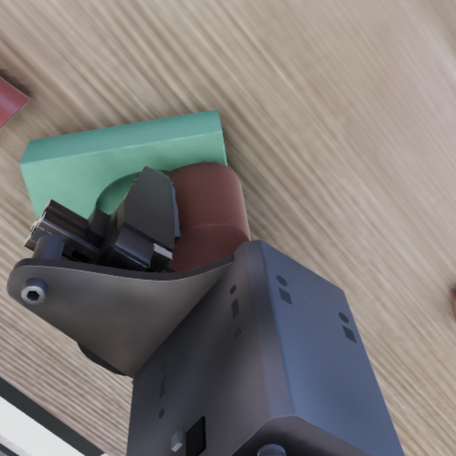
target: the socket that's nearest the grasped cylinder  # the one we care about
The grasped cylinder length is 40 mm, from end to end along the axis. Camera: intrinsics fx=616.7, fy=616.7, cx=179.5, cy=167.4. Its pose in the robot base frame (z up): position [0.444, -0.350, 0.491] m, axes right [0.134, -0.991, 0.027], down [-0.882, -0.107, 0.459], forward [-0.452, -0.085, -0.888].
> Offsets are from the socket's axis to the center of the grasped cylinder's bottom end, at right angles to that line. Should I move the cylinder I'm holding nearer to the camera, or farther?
I should move it farther.
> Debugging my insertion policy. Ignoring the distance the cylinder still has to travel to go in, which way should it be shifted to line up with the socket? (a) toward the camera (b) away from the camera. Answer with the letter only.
b
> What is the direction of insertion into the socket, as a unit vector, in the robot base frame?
[0.00, 0.00, -1.00]
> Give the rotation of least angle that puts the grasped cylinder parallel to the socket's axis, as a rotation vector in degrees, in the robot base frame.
[0, 0, 0]
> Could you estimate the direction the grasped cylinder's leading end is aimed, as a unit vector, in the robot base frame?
[-0.01, 0.00, -1.00]
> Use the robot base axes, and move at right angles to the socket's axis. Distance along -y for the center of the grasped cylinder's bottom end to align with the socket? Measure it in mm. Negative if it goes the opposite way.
-17
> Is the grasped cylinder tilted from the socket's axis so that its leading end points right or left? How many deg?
0°
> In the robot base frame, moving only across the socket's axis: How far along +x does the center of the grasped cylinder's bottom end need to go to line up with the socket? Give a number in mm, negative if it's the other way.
-7
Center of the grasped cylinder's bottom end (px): [194, 209]
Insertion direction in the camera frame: [-0.03, -0.46, 0.89]
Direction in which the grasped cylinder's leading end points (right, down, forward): [-0.02, -0.45, 0.89]
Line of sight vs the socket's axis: 32°
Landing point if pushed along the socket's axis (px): [194, 207]
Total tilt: 1°
